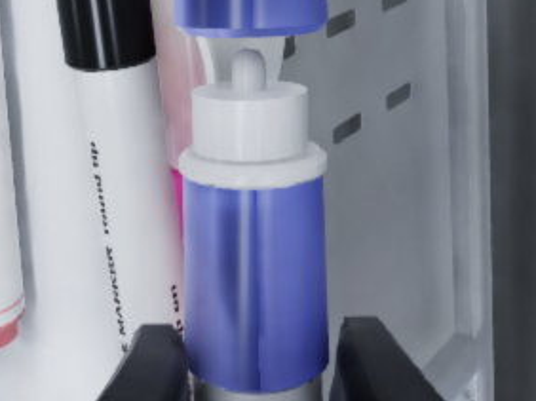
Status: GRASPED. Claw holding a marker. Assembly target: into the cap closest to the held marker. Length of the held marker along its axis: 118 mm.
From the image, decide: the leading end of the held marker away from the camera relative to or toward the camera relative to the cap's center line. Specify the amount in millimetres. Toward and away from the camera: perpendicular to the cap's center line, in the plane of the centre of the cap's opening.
Hard to tell from this view: somewhere between 3.0 mm toward and 9.0 mm away. I'd look again from closer, or from another side.
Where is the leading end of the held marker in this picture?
(248, 48)
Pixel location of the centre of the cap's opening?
(251, 31)
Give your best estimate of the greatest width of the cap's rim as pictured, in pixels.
129 px
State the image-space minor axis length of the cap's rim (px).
11 px
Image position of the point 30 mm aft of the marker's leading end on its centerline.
(253, 295)
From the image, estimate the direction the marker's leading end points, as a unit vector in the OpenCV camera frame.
[-0.03, -0.98, -0.17]
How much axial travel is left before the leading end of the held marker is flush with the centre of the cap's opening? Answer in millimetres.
2.0 mm
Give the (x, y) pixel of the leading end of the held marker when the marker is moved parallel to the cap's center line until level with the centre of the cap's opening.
(247, 30)
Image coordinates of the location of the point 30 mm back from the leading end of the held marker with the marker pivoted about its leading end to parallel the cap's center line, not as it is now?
(254, 298)
